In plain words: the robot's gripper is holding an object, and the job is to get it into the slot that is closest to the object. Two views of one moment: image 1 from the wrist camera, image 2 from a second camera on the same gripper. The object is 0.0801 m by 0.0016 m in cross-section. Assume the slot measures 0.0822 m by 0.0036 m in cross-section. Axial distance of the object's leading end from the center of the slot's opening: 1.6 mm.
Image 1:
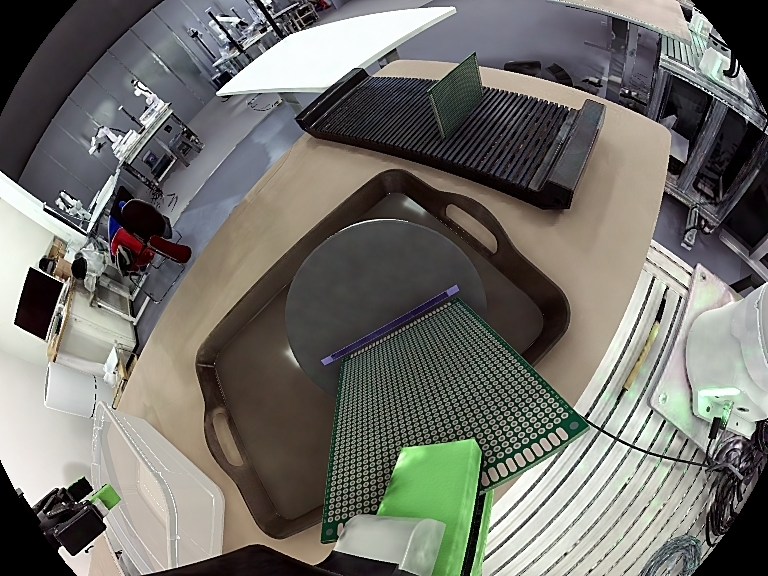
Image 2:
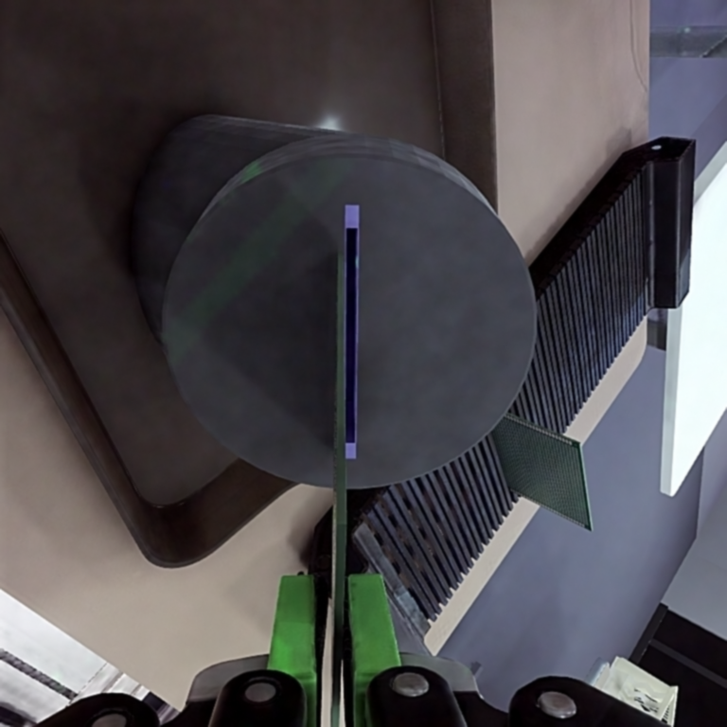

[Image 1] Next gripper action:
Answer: Move the object 7 mm left and 3 mm toward the camera. Then slide it straight in.
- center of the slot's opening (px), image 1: [388, 327]
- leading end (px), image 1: [400, 329]
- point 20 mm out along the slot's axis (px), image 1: [390, 341]
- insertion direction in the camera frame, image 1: [-0.05, -0.26, 0.97]
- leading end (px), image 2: [337, 361]
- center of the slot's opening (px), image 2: [351, 345]
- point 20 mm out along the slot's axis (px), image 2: [351, 374]
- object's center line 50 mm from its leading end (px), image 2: [337, 451]
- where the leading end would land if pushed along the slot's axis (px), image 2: [337, 359]
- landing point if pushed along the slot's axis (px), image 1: [399, 328]
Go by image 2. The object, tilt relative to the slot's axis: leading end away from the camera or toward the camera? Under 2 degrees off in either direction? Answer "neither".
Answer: neither
